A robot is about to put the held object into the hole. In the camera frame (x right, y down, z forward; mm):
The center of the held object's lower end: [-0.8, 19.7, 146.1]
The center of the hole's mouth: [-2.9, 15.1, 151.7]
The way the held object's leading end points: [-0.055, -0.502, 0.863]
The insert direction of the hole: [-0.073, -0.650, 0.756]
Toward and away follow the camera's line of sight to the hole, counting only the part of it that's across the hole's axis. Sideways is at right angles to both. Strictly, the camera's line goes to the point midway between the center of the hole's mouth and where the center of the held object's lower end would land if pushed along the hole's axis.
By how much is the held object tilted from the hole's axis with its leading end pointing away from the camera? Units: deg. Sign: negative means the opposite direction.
11

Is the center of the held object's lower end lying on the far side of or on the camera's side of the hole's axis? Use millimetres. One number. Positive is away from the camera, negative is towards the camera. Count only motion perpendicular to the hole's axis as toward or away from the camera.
0

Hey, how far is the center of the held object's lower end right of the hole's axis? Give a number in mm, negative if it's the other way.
2
